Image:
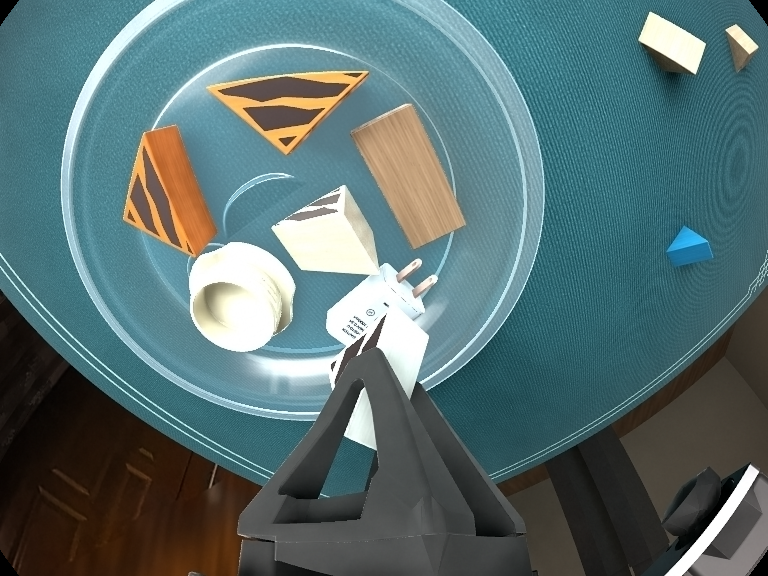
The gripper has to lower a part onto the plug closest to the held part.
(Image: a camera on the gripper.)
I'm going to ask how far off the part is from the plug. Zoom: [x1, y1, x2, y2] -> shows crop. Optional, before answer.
[290, 250, 440, 400]
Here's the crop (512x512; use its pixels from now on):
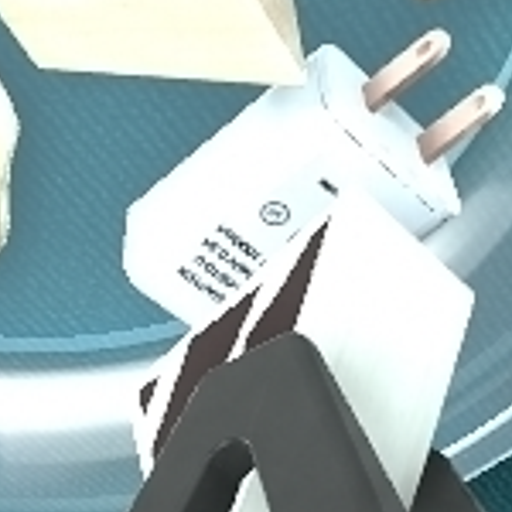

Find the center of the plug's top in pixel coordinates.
(292, 251)

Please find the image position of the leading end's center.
(302, 342)

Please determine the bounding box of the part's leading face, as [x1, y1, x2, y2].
[122, 179, 474, 477]

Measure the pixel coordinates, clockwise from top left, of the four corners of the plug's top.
(126, 285), (344, 108), (462, 216), (248, 371)

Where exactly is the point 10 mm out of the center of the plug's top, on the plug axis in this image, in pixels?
(297, 297)

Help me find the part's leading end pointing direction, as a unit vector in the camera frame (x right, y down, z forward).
[-0.29, -0.43, 0.86]

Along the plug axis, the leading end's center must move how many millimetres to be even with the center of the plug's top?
17 mm

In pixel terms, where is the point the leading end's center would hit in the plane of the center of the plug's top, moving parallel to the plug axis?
(294, 260)

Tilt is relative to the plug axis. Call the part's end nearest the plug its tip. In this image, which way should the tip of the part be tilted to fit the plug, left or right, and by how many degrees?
Right, 12 degrees

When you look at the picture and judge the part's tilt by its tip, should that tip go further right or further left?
The tip should go further right.

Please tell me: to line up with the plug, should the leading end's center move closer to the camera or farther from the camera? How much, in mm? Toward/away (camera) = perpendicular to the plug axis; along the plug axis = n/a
2 mm closer

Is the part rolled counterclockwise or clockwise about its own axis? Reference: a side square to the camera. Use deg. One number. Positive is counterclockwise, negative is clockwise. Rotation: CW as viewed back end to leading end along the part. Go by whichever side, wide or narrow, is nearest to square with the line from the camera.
22

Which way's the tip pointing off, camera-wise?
Away from the camera.

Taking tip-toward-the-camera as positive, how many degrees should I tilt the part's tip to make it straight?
5 degrees
